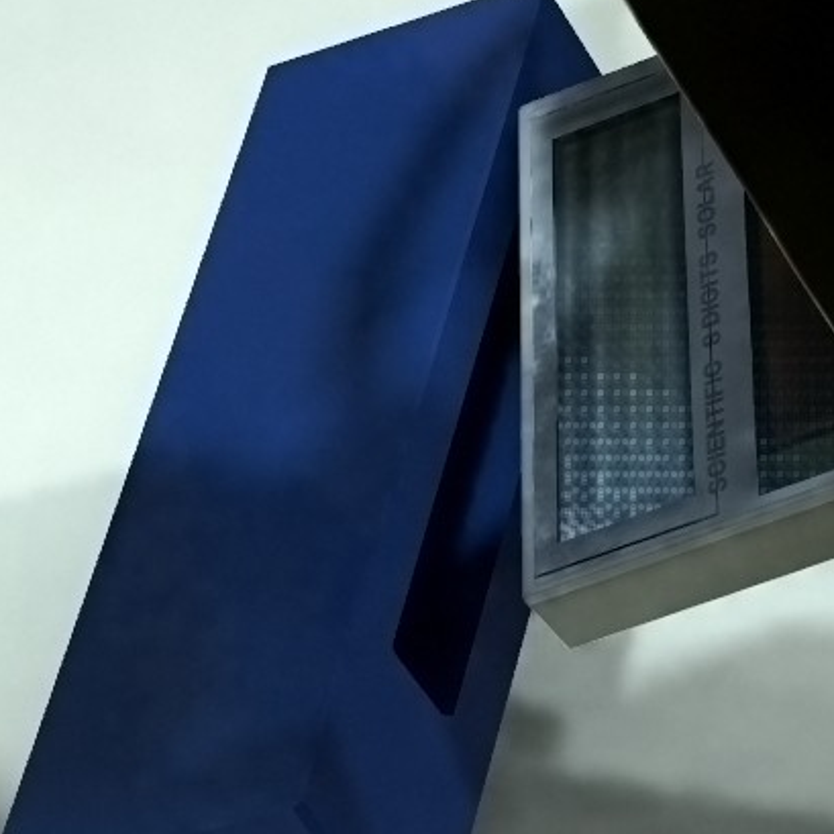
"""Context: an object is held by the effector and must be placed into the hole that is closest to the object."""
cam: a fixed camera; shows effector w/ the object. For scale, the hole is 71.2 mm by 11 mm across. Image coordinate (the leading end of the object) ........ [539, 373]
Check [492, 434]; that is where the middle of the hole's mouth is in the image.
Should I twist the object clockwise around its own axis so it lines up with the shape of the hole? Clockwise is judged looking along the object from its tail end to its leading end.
Yes
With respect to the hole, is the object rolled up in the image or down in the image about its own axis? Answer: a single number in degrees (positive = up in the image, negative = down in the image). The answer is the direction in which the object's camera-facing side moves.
-6
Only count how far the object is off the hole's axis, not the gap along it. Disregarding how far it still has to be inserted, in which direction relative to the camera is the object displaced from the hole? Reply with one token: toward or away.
away
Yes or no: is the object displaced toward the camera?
No
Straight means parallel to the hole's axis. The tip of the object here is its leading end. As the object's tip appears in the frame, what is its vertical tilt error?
Tip tilted down
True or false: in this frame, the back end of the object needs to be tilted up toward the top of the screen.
False
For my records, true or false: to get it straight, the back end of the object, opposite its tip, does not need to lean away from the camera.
True
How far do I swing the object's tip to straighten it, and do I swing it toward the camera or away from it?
9°, away from the camera
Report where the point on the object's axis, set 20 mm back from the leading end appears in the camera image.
[728, 304]
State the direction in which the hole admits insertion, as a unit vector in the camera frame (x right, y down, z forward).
[-0.84, 0.25, 0.48]
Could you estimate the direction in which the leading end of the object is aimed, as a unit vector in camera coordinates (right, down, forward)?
[-0.88, 0.33, 0.34]
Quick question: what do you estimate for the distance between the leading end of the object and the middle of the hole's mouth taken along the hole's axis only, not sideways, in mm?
5.5 mm
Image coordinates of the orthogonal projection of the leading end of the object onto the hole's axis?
[542, 420]
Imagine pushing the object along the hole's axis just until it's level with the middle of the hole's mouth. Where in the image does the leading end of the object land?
[490, 388]
